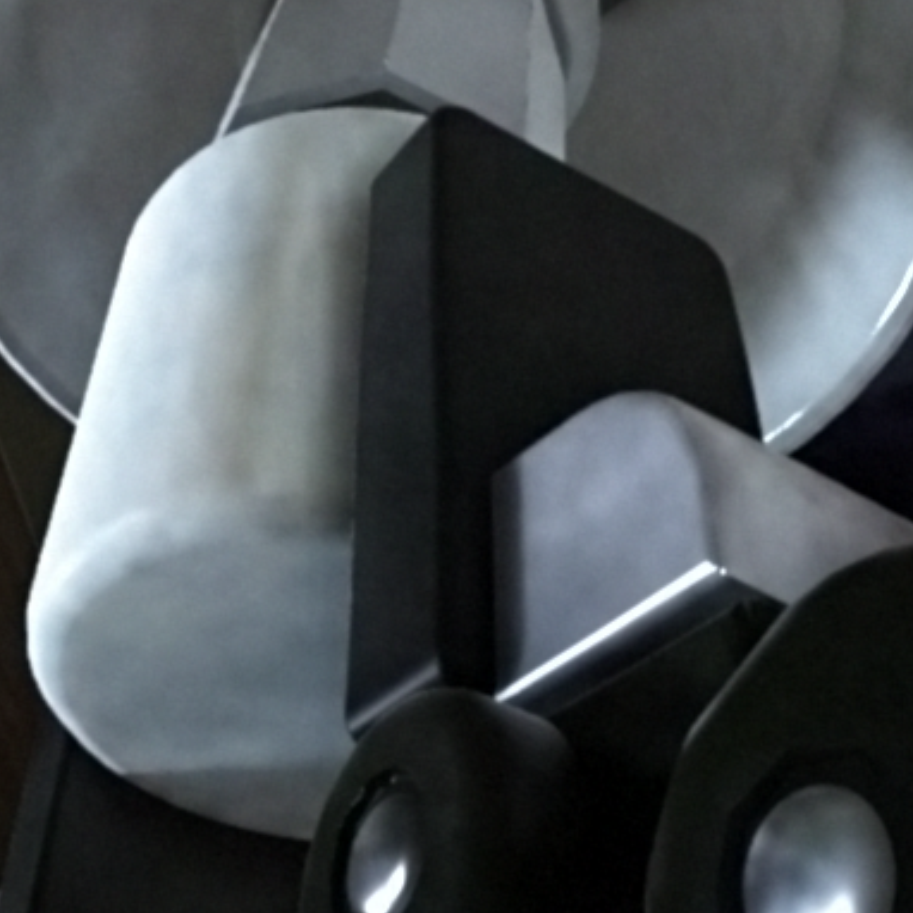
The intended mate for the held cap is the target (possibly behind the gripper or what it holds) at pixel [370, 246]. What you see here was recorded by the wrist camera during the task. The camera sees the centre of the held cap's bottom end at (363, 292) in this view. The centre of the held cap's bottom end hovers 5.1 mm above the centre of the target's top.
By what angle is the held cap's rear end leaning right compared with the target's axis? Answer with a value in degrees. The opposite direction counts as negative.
4
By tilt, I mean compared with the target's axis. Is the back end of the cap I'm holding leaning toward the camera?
No.
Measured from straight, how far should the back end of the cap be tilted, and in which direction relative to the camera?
7°, toward the camera
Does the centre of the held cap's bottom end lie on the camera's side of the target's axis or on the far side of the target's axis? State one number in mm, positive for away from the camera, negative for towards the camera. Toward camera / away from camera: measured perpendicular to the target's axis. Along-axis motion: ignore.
0.8
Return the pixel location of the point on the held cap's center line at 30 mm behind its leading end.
(325, 645)
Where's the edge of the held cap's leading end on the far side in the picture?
(329, 446)
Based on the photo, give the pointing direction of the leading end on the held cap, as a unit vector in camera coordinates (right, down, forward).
[0.10, -0.67, 0.74]
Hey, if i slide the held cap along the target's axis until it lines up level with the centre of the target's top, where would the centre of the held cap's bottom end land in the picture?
(371, 255)
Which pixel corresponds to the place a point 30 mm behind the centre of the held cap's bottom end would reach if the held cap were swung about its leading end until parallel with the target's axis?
(299, 597)
